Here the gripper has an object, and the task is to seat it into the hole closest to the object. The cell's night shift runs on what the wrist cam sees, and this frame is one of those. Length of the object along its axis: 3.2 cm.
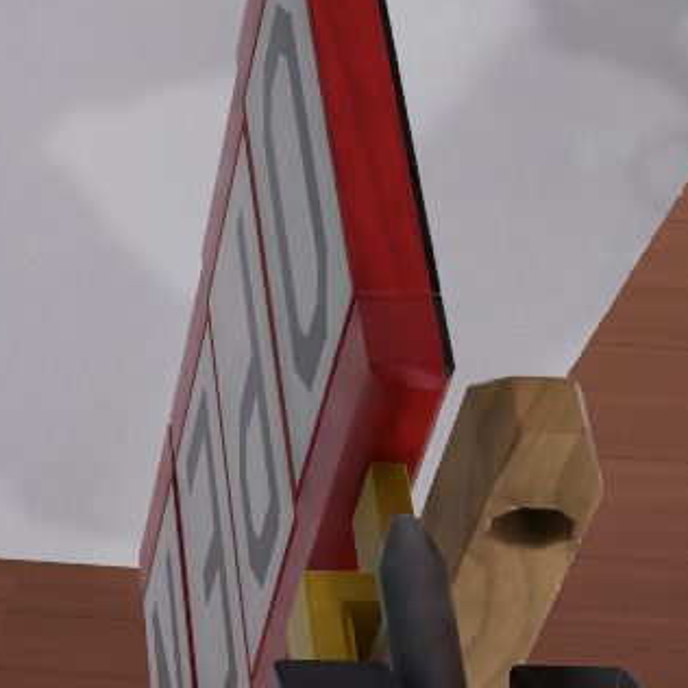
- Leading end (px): [403, 517]
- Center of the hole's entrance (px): [529, 528]
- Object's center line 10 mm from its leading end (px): [424, 650]
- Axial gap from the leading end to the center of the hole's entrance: 1.6 mm
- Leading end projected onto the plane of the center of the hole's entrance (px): [400, 497]
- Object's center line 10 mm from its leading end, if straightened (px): [425, 646]
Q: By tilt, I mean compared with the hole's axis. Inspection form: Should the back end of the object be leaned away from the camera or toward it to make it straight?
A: The back end should be leaned 4° toward the camera.
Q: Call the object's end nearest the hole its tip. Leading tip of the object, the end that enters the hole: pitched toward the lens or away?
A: Toward the lens
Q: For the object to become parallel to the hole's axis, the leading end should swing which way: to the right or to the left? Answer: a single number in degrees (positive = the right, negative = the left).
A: -1
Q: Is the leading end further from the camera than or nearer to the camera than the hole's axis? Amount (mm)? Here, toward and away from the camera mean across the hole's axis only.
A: Nearer, 7.3 mm
